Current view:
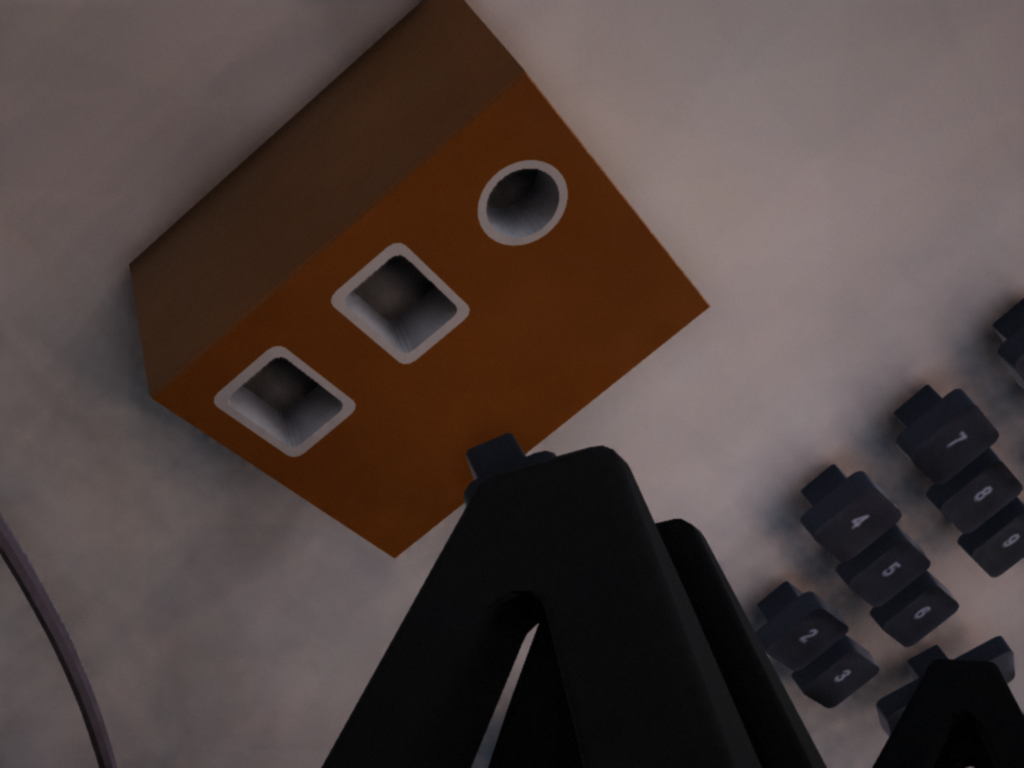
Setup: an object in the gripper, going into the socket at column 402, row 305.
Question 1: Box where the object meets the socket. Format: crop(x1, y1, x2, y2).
crop(230, 190, 580, 540)
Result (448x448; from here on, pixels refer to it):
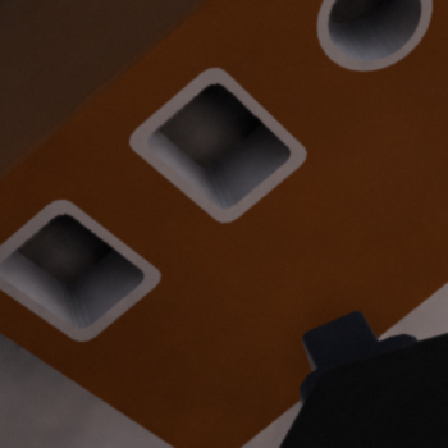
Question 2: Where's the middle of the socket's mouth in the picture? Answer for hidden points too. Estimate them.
(220, 148)
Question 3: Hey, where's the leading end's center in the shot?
(341, 356)
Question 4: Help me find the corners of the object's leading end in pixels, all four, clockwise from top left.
(299, 334), (361, 308), (381, 377), (322, 402)
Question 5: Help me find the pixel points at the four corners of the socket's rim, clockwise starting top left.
(141, 142), (216, 78), (295, 154), (224, 213)
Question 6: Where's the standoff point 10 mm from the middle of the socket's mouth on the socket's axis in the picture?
(251, 212)
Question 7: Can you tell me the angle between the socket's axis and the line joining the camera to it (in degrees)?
36.6
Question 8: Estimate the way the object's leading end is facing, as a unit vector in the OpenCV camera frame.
[-0.36, -0.59, 0.73]
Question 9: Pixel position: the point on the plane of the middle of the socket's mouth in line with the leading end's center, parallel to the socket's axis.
(272, 215)
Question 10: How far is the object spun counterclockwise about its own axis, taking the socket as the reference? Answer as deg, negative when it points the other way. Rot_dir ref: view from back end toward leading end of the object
-23.9
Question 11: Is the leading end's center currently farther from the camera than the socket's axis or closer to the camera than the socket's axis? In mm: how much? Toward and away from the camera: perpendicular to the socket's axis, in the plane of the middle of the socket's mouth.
9.6 mm farther
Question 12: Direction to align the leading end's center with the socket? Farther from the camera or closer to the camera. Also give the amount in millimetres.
9.6 mm closer
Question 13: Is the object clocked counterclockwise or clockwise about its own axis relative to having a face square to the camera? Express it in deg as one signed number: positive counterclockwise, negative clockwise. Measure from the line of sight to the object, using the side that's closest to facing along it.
-8.1
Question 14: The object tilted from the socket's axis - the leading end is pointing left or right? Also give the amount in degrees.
1.9° left
